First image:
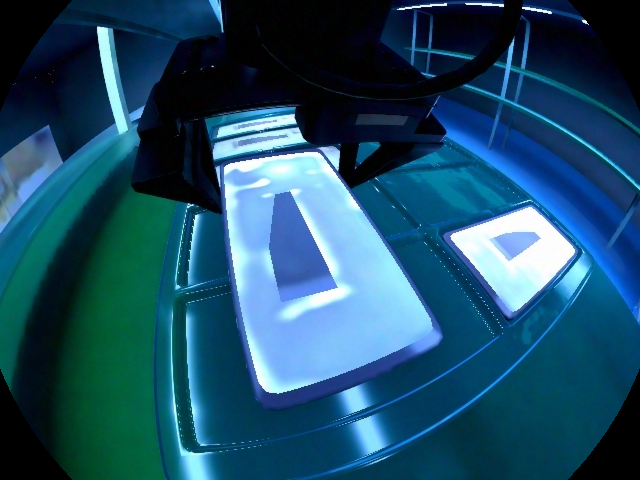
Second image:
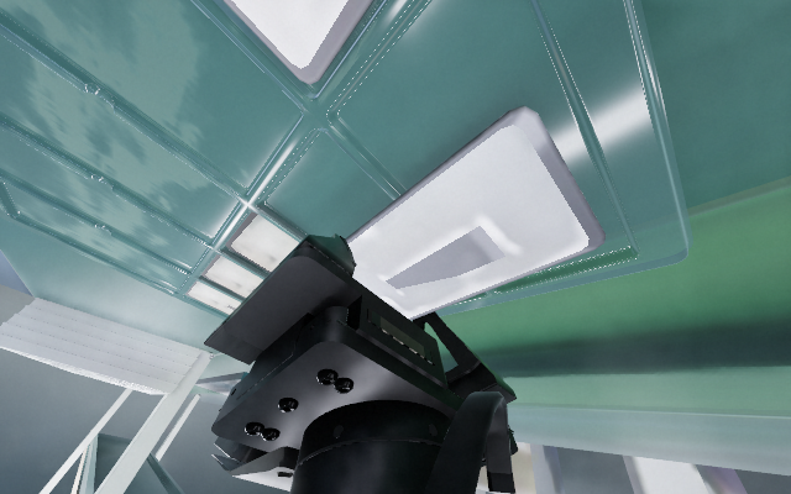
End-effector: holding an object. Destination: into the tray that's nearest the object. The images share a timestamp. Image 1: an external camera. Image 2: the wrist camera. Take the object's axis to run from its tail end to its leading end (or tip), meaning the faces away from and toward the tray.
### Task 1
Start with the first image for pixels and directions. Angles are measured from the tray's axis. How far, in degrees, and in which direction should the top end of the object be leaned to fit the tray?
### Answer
4.8° to the left
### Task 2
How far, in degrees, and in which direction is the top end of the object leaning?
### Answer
4.8° to the right
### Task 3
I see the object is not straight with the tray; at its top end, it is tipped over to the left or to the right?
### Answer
It is tipped to the right.
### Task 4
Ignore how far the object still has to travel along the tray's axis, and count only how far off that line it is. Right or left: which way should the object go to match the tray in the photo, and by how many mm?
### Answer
Right, 4.8 mm
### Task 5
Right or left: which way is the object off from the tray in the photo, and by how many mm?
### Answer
Left, 4.8 mm
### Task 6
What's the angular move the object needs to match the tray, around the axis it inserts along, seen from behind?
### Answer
1.9 degrees clockwise
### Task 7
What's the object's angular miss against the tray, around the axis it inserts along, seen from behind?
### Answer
1.9 degrees counterclockwise
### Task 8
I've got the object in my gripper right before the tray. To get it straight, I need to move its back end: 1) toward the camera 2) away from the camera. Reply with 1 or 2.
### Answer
2
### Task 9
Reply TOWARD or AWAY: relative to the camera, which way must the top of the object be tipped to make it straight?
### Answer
AWAY
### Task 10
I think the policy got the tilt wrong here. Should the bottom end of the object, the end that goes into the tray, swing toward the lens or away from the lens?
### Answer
toward
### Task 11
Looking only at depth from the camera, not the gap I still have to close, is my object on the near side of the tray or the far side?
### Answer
It's on the far side.
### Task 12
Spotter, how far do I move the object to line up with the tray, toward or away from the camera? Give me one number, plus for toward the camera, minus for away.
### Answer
+1.6 mm
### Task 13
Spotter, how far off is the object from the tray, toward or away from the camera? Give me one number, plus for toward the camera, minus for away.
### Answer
-1.6 mm
